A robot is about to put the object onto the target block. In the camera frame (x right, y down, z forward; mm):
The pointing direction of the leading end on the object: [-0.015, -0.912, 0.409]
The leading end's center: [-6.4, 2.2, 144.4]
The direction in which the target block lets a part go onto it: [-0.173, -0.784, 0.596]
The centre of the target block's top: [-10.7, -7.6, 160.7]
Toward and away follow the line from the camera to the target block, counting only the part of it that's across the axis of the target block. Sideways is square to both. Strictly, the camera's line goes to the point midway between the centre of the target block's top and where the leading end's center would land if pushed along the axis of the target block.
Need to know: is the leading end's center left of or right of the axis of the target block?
Right
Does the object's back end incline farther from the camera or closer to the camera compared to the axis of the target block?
Farther
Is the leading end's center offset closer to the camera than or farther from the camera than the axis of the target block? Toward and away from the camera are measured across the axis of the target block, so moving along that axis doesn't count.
Closer
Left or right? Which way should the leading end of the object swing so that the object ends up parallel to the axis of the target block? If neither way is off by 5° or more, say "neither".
Left
